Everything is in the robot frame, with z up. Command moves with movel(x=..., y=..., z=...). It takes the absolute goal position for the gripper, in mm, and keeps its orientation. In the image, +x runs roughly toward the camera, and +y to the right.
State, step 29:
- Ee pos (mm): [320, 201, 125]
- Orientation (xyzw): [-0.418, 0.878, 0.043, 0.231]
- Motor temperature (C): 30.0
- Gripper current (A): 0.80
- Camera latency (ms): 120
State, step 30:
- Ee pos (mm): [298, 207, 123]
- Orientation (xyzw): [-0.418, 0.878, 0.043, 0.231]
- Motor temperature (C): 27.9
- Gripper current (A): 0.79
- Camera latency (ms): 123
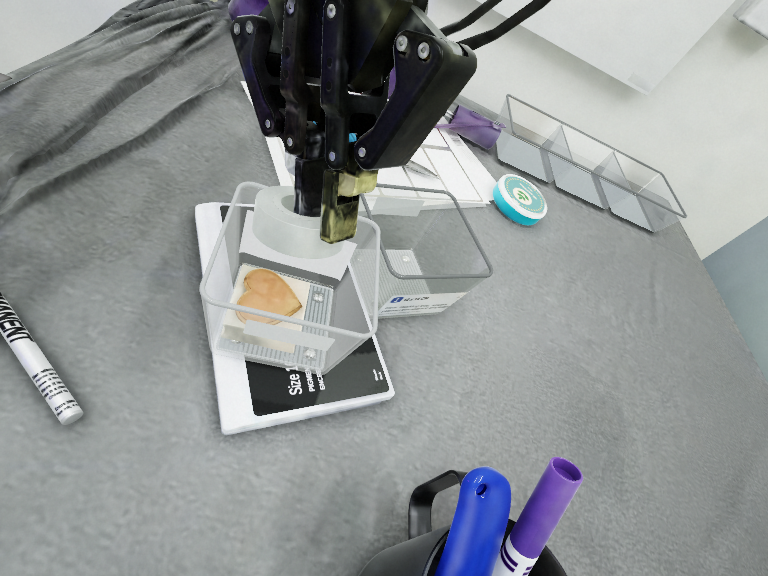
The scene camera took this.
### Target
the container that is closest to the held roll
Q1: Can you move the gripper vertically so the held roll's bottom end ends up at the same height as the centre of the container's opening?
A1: movel(x=298, y=207, z=111)
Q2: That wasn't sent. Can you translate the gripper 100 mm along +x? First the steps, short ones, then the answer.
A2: Now at [298, 207, 123]
Move by [100, 0, 0]
x: 298 + 100 = 398
y: 207 + 0 = 207
z: 123 + 0 = 123
Answer: movel(x=398, y=207, z=123)
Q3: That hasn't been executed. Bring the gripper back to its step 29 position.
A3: movel(x=320, y=201, z=125)
